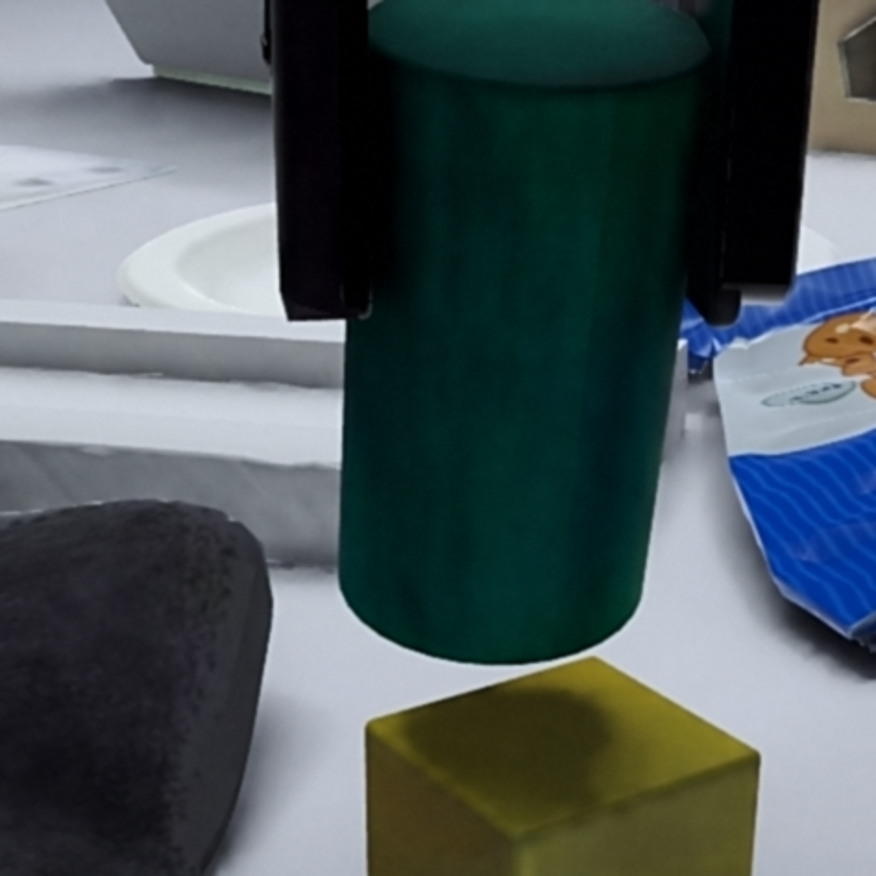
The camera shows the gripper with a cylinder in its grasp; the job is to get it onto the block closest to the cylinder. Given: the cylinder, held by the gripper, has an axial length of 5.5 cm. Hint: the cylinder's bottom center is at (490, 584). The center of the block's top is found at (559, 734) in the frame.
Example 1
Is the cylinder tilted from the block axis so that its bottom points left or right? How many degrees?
4° left

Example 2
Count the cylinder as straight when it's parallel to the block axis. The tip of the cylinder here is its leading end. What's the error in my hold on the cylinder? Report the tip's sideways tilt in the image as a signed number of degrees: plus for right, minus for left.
-4°

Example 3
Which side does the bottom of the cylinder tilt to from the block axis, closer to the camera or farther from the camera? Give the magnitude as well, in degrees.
10° farther

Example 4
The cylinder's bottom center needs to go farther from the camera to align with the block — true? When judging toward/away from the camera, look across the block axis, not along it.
no
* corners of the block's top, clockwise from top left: (360, 715), (597, 651), (768, 753), (513, 834)
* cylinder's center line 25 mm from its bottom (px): (505, 356)
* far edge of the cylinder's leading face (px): (493, 507)
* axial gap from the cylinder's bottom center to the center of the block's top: 13.6 mm
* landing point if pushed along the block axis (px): (492, 706)
